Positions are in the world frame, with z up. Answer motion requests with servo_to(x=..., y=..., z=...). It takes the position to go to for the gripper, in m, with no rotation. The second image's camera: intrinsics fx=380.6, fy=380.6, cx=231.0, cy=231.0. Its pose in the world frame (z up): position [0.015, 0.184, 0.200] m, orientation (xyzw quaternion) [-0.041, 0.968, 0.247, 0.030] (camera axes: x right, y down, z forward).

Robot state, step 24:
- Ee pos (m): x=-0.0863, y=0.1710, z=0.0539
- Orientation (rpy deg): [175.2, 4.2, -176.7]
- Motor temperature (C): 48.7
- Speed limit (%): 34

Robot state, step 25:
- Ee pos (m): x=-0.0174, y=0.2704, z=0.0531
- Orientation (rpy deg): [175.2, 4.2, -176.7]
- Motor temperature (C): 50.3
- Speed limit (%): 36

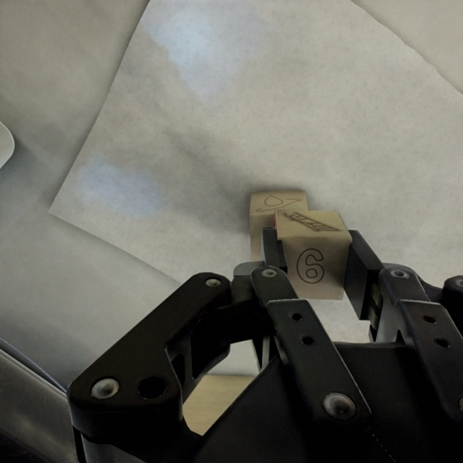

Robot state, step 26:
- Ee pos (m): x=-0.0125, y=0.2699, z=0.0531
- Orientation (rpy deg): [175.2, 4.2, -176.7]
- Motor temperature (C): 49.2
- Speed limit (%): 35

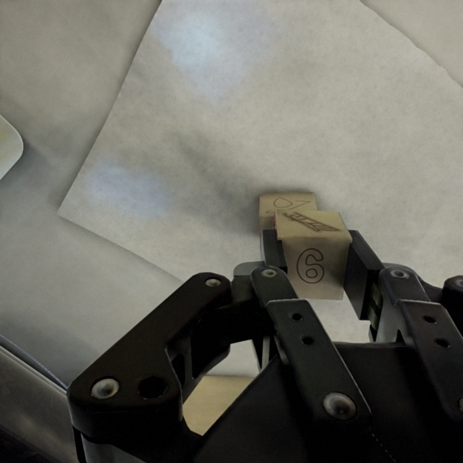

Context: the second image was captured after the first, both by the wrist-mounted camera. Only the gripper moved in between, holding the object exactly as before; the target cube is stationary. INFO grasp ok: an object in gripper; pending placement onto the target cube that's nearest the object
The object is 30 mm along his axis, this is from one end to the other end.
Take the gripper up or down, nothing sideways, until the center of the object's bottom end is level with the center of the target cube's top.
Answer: servo_to(x=-0.0125, y=0.2699, z=0.0475)

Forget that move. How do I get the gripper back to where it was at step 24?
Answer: servo_to(x=-0.0863, y=0.1710, z=0.0539)

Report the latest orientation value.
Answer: [175.2, 4.2, -176.7]
